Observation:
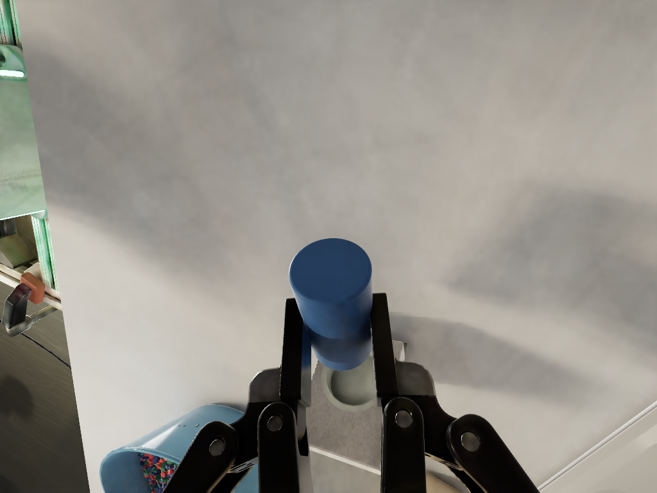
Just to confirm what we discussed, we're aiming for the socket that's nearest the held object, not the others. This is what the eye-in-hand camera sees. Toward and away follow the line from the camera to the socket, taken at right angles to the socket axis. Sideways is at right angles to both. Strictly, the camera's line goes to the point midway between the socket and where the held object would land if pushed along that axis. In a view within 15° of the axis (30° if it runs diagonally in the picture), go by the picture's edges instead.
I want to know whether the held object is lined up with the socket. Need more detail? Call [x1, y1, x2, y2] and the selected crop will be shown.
[220, 210, 480, 470]
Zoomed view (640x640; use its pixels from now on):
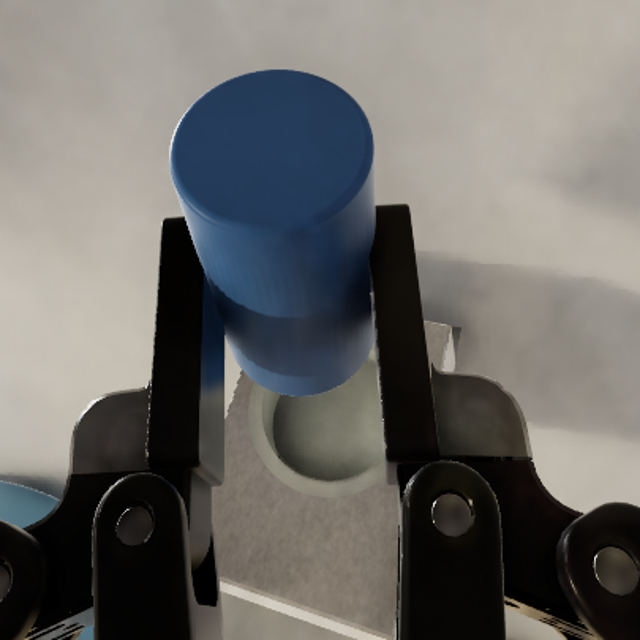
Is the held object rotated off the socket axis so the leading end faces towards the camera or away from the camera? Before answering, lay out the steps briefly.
Leading end at (301, 323)
50 mm back along its center line: (275, 173)
If it were straight, that would be at (236, 177)
The difference has a component of 11.4 px towards the camera
At about 5.47 px/mm, that's 11.4 / 5.47 = 2.1 mm
Its back end leans asin(2.1 / 50) = 2° that way, so its leading end points away from the camera
Final answer: Away
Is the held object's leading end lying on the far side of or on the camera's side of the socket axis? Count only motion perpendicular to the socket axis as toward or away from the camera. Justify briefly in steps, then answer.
Leading end at (301, 323), socket at (330, 405)
Gap along the axis ≈ 24.7 mm
Pushed straight in, it lands at (322, 372)
Its miss has a component of 33.2 px away from the camera
Scale that way ≈ 4.65 px/mm
Offset = 33.2 / 4.65 = 7.1 mm
Final answer: Far side
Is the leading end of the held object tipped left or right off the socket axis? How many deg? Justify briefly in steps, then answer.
Leading end at (301, 323)
50 mm back along its center line: (275, 173)
If it were straight, that would be at (236, 177)
The difference has a component of 36.4 px right
At about 6.85 px/mm, that's 36.4 / 6.85 = 5.3 mm
Its back end leans asin(5.3 / 50) = 6° that way, so its leading end points left
Final answer: 6° left
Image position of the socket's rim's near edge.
(360, 474)
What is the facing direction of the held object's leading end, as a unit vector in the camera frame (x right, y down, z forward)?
[0.11, 0.65, 0.75]
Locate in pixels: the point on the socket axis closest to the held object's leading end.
(308, 359)
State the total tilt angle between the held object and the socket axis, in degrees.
7
